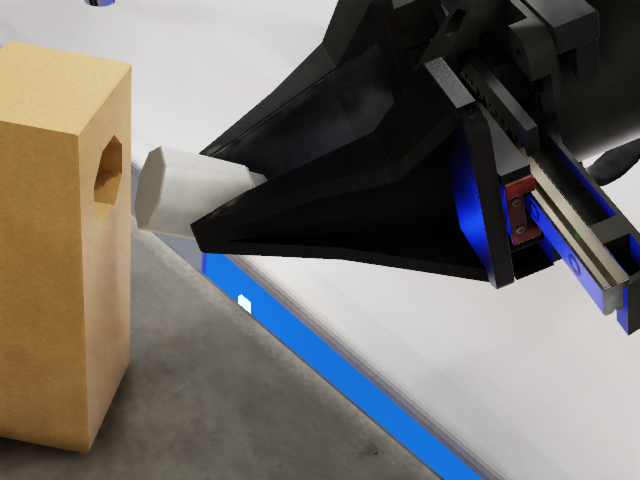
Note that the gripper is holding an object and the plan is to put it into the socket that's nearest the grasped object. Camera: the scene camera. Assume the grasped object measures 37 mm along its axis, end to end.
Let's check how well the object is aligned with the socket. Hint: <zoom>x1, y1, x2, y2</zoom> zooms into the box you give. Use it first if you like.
<zoom>50, 70, 240, 260</zoom>
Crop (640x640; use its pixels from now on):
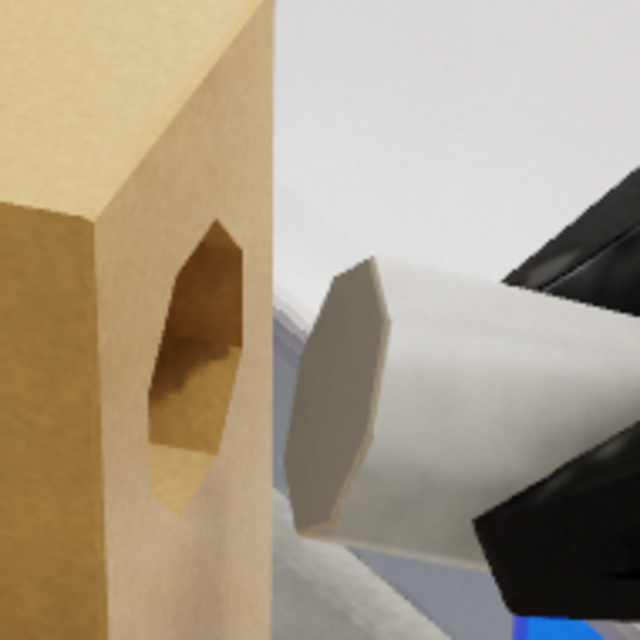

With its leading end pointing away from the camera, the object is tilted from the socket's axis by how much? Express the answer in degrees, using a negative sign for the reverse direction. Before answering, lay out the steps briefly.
If it were straight, the object would be seen about 77° from end-on
It's seen about 107° from end-on
Its back end leans 107 - 77 = 30° further from the camera, so its leading end points nearer to the camera
=> -30

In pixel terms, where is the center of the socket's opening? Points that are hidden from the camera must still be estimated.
(197, 369)

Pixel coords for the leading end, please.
(330, 394)

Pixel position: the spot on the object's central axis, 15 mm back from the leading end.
(502, 432)

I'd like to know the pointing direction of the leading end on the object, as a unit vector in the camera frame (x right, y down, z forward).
[-0.86, -0.18, -0.48]

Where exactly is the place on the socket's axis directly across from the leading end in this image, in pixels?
(331, 394)

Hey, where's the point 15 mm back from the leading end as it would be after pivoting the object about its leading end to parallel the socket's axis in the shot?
(512, 428)

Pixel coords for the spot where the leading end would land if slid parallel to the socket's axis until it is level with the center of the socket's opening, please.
(196, 369)
